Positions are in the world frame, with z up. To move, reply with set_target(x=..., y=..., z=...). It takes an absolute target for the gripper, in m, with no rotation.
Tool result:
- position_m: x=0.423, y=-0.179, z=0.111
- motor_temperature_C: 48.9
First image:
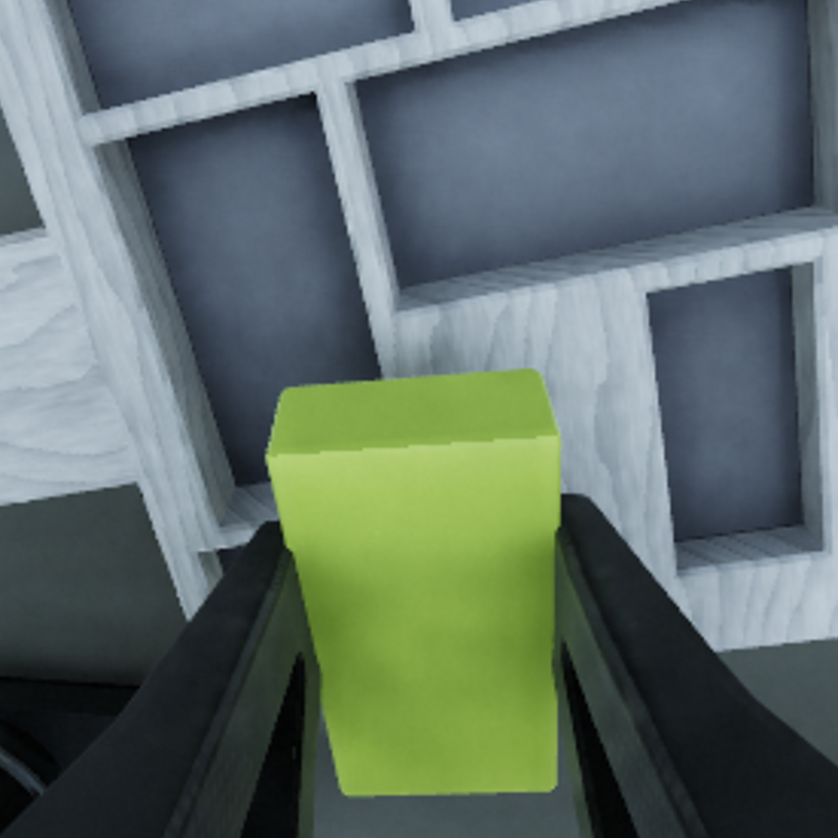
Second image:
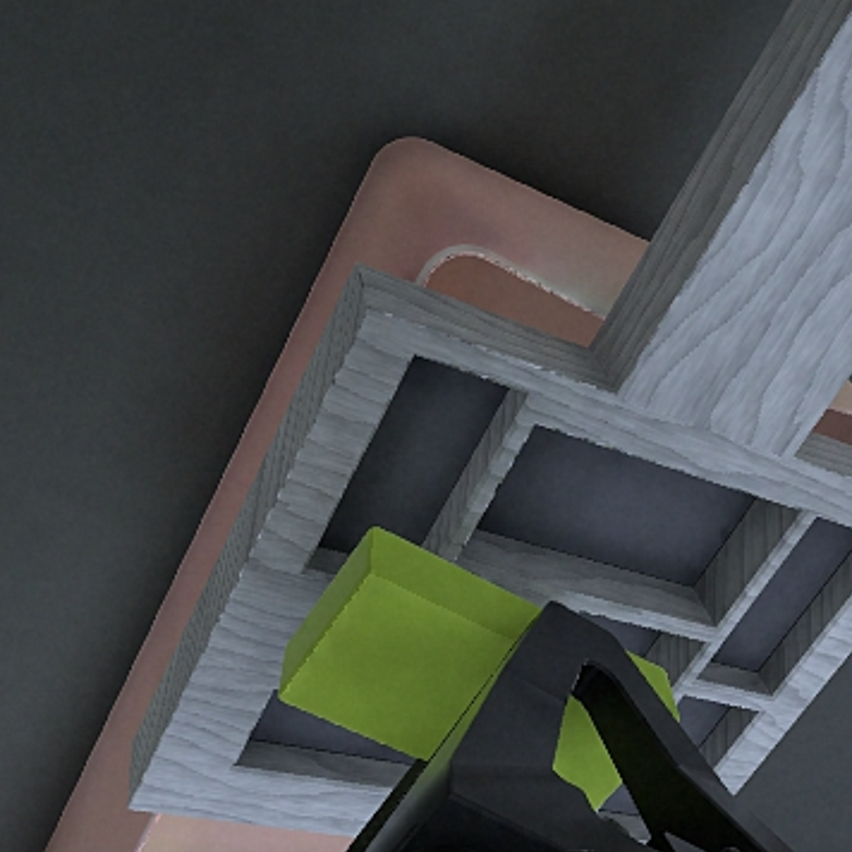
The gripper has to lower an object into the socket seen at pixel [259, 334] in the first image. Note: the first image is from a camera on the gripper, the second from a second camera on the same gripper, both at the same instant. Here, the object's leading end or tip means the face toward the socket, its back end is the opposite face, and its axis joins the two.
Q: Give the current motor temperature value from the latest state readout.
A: 48.9 C
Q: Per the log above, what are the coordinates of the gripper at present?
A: x=0.423, y=-0.179, z=0.111
